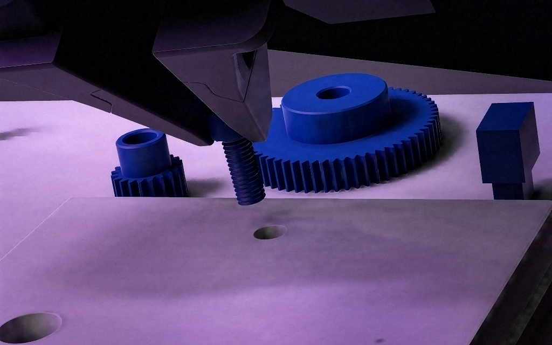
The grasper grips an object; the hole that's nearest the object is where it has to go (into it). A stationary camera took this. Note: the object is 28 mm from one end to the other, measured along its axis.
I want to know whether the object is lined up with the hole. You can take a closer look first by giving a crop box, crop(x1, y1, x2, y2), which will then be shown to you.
crop(180, 80, 350, 250)
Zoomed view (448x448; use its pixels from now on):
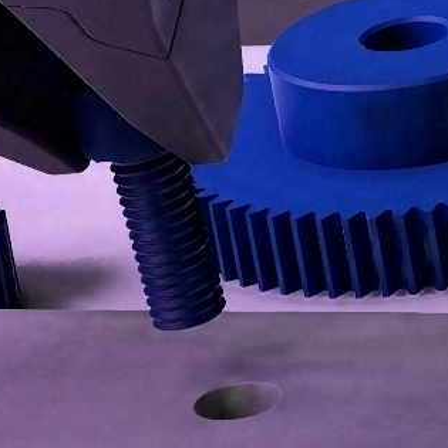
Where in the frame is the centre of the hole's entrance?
[237, 400]
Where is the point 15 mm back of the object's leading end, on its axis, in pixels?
[155, 184]
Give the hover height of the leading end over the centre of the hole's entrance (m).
0.0057
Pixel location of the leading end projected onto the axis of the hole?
[228, 350]
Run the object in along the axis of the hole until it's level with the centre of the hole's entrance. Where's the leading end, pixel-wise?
[198, 363]
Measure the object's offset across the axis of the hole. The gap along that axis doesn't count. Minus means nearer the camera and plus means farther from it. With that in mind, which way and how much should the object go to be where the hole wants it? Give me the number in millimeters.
-11.4 mm
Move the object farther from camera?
No
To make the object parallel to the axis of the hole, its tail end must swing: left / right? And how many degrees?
4° right
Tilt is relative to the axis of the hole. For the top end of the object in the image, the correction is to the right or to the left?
right
